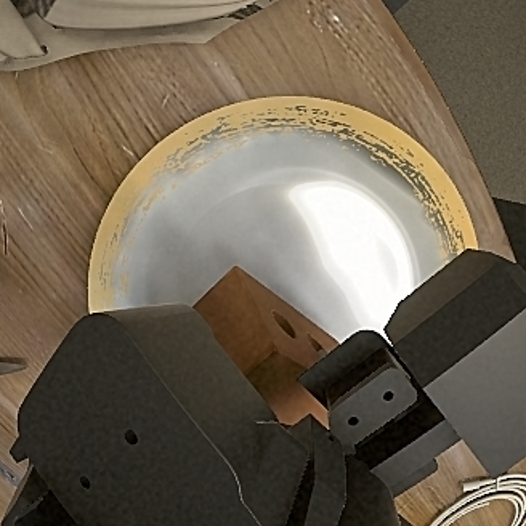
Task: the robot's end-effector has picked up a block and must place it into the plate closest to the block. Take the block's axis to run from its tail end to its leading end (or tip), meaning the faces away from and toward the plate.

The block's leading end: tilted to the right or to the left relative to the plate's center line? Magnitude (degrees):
Left, 12°
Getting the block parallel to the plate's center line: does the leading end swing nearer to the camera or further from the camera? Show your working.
If it were straight, the block would be seen about 23° from end-on
It's seen about 50° from end-on
Its tail end leans 50 - 23 = 27° further from the camera, so its leading end points nearer to the camera
=> Further
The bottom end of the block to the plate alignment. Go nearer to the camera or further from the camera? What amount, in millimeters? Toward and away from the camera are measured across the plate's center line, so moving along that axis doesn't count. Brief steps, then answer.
Leading end at [272, 328], plate at [293, 313]
Gap along the axis ≈ 26.0 mm
Pushed straight in, it lands at [270, 311]
Its miss has a component of 7.3 px nearer to the camera
Scale that way ≈ 1.53 px/mm
Offset = 7.3 / 1.53 = 4.8 mm
=> Further, 4.8 mm
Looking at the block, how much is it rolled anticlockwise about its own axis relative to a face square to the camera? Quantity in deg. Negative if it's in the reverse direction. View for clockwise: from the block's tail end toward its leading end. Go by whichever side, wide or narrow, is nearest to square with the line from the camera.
21
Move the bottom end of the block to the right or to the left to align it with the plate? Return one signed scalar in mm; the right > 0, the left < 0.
13.4
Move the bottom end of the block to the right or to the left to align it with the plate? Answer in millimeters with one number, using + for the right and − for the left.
13.4
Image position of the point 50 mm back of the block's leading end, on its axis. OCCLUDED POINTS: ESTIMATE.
[309, 401]
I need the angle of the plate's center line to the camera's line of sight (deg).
22°
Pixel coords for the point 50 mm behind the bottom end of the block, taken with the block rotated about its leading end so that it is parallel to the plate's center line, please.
[279, 373]
